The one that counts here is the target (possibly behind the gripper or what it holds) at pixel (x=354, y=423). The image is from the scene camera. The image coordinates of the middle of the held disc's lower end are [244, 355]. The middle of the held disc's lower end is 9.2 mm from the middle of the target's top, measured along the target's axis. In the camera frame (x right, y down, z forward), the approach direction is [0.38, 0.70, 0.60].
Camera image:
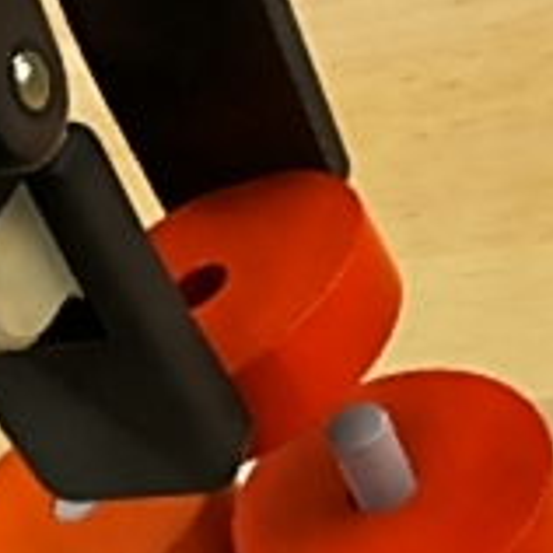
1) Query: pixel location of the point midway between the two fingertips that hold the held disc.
[220, 339]
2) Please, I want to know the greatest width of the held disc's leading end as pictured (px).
351
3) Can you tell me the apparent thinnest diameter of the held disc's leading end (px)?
180
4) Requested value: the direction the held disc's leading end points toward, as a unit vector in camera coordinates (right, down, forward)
[0.48, 0.70, 0.53]
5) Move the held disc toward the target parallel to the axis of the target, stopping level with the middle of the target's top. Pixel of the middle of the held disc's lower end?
[275, 416]
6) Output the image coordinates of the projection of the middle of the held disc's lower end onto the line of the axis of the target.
[324, 360]
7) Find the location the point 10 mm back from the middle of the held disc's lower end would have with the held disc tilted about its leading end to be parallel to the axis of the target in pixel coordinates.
[207, 283]
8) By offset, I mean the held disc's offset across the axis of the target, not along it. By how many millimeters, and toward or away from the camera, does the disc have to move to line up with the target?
6.9 mm toward the camera.
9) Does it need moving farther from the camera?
No.
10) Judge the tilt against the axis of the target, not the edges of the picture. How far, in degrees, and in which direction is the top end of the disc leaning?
6° to the left
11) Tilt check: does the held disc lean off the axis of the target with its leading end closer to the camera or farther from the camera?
closer
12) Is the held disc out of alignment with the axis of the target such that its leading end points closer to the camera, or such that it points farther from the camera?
closer
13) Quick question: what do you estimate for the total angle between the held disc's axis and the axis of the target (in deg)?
7
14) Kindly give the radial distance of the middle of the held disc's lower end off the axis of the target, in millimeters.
10.0
